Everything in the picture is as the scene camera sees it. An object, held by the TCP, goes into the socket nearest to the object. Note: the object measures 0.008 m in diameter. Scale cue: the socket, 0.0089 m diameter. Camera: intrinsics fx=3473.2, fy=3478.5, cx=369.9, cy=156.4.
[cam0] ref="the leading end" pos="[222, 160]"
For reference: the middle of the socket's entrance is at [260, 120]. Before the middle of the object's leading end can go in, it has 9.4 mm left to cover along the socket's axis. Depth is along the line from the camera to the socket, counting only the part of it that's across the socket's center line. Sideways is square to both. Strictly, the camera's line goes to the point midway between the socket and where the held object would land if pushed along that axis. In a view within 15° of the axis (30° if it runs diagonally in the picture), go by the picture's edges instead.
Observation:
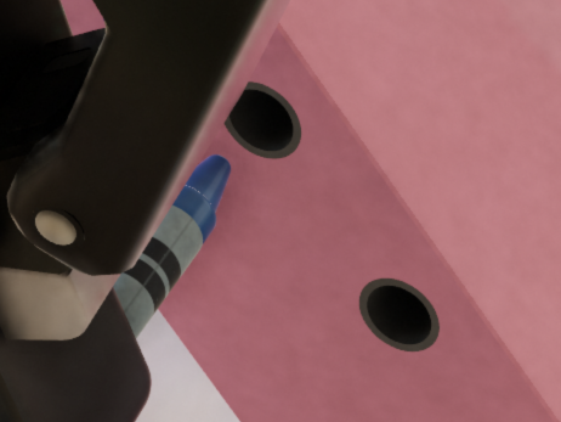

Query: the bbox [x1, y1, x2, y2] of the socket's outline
[228, 89, 293, 151]
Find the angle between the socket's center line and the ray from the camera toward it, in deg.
45
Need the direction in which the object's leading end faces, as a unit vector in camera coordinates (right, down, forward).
[0.42, -0.62, 0.67]
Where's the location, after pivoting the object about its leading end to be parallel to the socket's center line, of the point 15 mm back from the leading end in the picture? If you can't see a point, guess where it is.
[161, 230]
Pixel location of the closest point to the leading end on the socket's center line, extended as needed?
[224, 162]
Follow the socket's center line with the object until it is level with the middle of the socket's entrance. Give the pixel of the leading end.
[259, 118]
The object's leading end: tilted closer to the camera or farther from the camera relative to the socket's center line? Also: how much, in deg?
4 degrees closer
